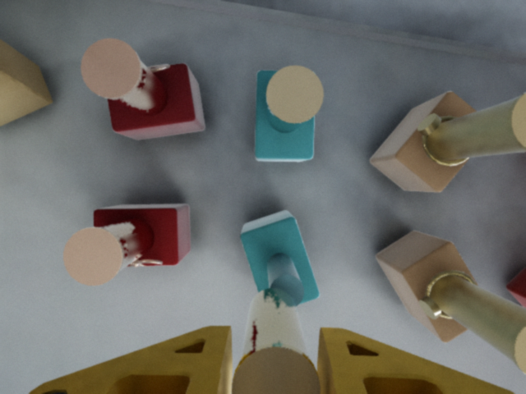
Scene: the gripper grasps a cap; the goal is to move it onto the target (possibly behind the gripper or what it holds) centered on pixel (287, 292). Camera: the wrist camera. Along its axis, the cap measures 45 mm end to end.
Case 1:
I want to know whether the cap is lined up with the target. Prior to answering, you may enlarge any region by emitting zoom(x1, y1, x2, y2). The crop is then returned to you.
zoom(210, 260, 320, 370)
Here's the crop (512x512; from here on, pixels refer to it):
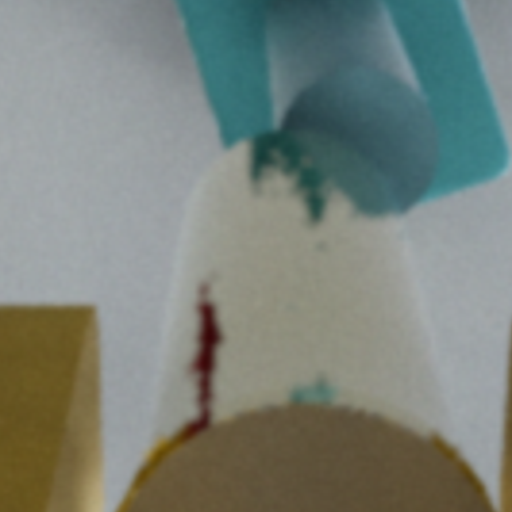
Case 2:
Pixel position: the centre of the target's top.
[358, 148]
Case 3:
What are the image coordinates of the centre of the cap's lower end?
[292, 238]
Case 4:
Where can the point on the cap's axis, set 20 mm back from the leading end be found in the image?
[297, 362]
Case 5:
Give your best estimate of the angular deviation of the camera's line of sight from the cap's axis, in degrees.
16
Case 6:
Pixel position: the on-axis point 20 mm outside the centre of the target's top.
[385, 249]
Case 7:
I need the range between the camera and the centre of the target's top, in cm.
12.4 cm
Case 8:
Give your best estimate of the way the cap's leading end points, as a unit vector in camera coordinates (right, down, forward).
[0.01, -0.04, 1.00]
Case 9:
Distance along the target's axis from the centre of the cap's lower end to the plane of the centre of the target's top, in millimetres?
Can't tell exactly from nearly end-on: roughly 0 to 10 mm. A look from the side would settle it.
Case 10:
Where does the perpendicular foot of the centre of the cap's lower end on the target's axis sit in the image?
[360, 156]
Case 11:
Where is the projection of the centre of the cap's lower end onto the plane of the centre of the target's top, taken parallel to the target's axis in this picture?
[291, 229]
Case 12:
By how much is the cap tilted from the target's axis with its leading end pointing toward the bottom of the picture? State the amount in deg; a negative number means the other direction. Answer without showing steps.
0
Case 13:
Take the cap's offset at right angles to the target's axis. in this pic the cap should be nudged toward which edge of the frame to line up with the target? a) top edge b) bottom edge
a
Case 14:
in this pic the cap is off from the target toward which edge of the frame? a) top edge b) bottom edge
b
